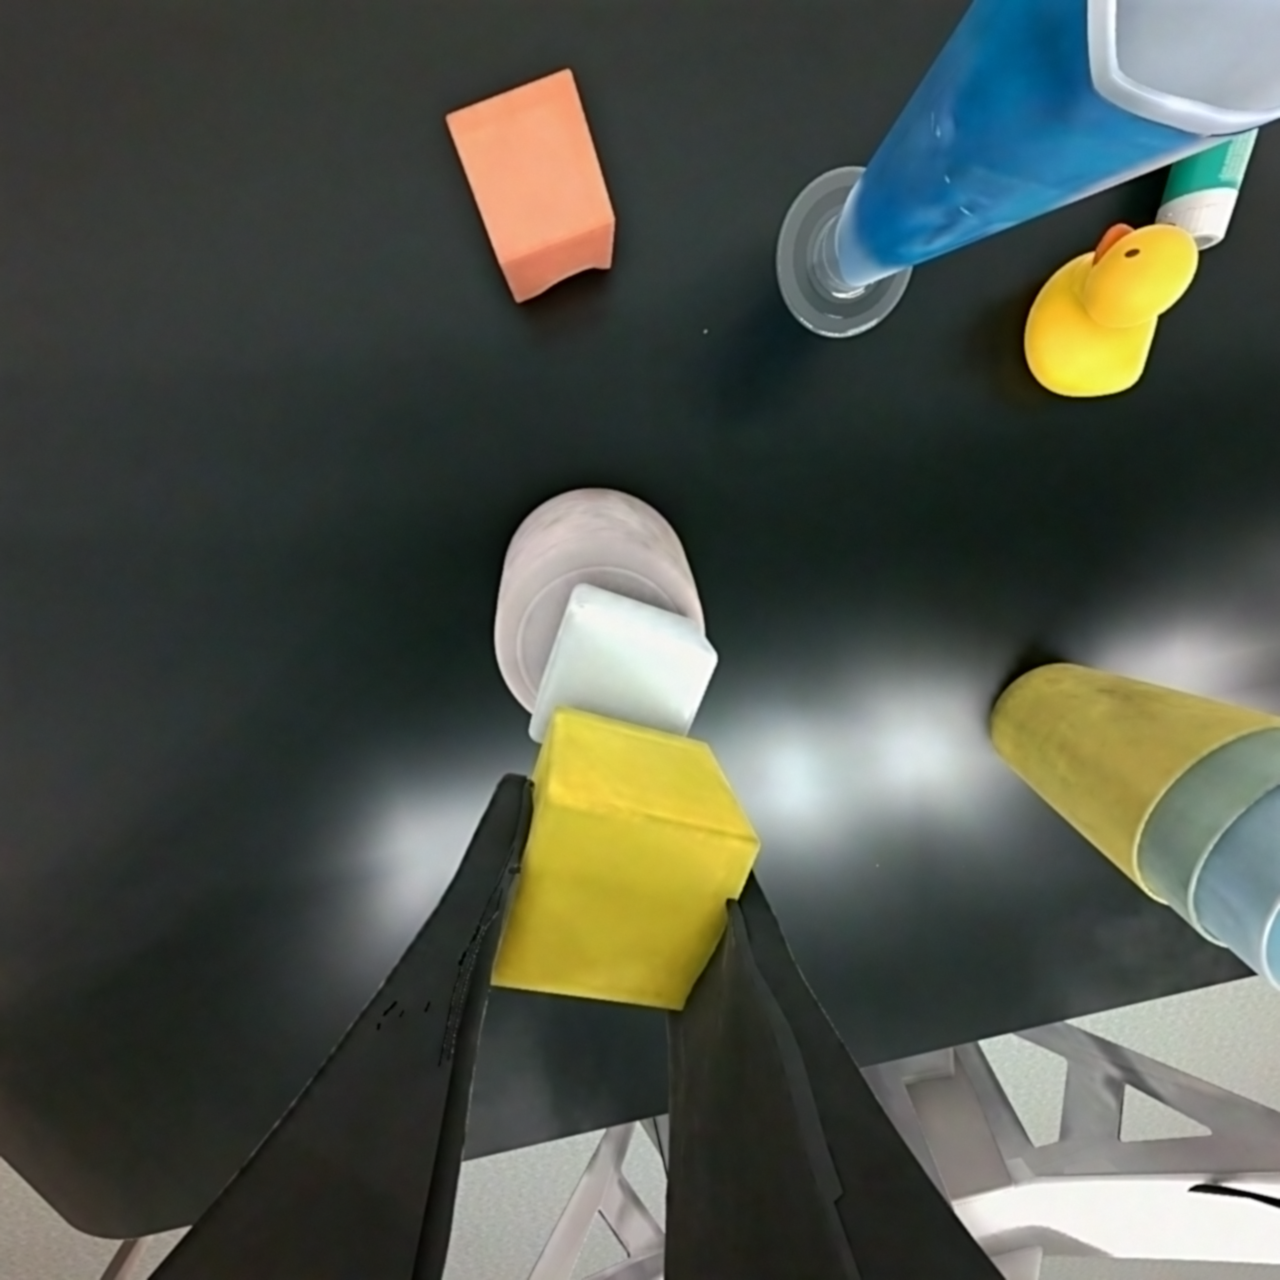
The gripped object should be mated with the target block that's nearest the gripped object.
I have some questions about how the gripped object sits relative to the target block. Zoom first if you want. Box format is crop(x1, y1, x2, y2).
crop(290, 490, 850, 1050)
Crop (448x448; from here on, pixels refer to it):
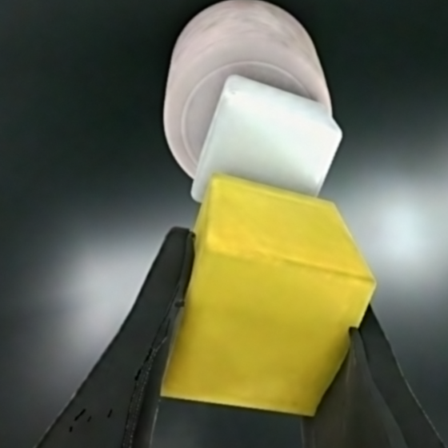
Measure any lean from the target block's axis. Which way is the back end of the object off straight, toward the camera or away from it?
Toward the camera, by 3°.
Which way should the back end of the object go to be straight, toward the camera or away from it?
Away from the camera, by 3°.
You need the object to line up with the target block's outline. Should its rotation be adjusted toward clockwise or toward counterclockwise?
It should be adjusted toward clockwise.
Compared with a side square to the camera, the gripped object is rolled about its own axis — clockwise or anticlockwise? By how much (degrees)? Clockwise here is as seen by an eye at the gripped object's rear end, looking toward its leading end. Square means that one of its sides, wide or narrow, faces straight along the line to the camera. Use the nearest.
clockwise, 23°
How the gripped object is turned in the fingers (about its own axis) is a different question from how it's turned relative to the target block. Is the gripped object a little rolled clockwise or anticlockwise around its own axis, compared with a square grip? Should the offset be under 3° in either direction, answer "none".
none
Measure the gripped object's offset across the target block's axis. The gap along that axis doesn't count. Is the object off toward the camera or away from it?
away
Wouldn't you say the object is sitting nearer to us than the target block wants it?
No
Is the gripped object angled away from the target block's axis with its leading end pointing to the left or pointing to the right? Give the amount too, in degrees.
left, 2°
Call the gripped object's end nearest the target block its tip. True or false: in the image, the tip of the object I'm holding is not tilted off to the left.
False
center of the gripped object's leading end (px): x=255, y=242
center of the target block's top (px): x=267, y=168
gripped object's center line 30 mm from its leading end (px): x=264, y=325
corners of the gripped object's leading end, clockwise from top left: x=212, y=170, x=334, y=201, x=293, y=306, x=176, y=283
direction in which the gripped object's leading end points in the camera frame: [-0.12, -0.27, 0.96]
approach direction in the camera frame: [-0.09, -0.32, 0.94]
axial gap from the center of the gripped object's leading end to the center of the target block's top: 3 mm
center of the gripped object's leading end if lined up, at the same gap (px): x=267, y=173
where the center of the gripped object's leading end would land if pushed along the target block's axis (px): x=254, y=236
